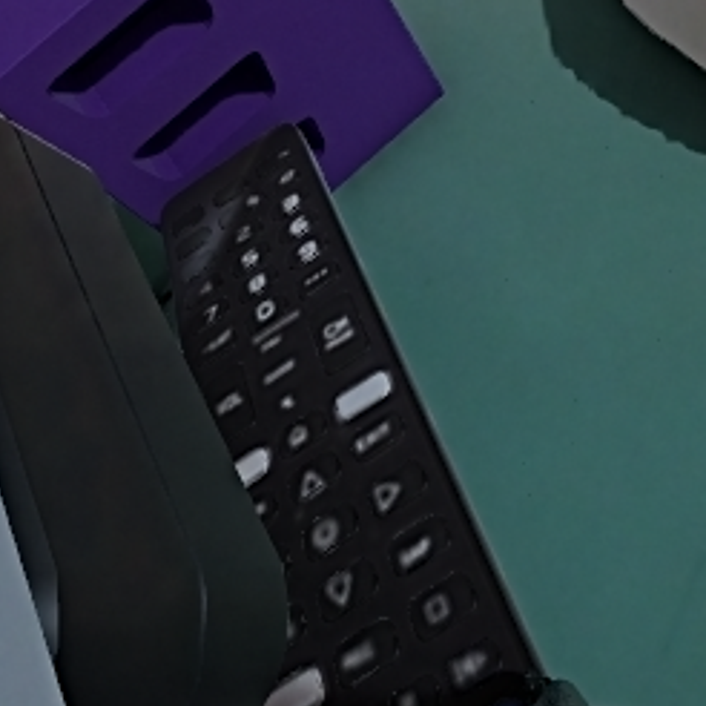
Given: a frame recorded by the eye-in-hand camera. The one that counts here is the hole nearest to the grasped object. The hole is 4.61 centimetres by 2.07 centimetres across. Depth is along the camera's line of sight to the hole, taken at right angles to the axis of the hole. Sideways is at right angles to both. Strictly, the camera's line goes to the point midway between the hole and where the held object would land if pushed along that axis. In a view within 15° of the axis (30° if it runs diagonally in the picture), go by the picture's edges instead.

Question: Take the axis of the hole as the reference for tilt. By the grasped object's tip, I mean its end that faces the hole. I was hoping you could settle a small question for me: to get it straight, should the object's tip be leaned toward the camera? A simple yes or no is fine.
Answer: Yes
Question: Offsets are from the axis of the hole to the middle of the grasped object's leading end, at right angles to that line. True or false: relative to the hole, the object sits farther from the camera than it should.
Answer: True
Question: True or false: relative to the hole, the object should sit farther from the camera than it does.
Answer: False
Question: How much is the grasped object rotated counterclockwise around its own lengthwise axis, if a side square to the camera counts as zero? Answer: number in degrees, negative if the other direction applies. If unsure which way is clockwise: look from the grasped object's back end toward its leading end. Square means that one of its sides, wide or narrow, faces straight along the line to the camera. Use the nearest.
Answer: 20
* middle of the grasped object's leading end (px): [240, 179]
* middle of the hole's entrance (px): [209, 121]
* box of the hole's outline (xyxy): [132, 52, 274, 180]
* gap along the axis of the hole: 15.2 mm
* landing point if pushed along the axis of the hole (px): [216, 147]
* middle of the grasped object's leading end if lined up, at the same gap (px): [233, 153]
